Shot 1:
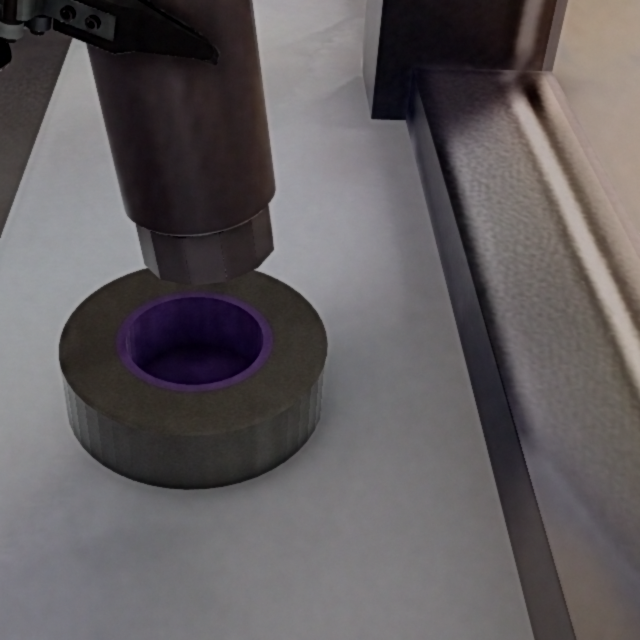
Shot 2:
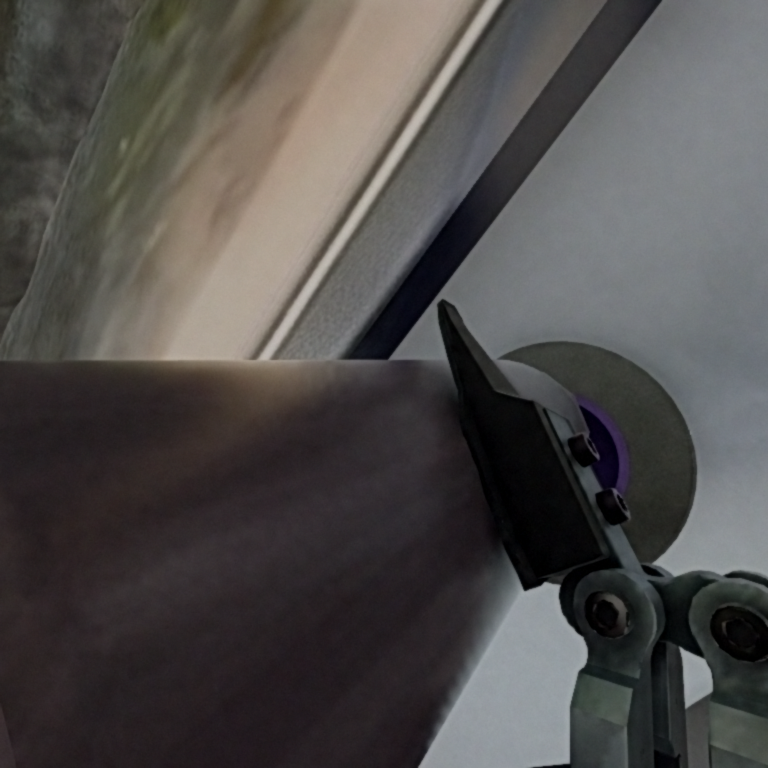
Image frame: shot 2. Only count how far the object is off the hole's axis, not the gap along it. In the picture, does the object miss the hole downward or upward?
It misses upward in the picture.

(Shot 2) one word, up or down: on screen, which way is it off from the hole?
up

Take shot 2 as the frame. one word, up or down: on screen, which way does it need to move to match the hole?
down

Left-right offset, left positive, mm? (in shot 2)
-2.2 mm

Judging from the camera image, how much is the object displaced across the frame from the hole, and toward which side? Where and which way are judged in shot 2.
2.2 mm toward the right

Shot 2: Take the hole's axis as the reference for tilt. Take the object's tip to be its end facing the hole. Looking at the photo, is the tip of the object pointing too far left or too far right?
It's pointing too far left.

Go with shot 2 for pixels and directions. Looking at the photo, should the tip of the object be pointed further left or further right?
It should be pointed further right.

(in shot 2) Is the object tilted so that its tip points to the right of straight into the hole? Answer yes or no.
no

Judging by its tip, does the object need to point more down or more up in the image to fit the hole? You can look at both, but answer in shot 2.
down

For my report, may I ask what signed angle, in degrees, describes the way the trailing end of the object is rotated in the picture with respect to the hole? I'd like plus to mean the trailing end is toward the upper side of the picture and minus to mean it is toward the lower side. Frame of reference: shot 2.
-7.9°

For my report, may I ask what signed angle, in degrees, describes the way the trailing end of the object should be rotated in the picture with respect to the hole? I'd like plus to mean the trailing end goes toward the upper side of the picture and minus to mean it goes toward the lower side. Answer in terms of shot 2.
+7.9°
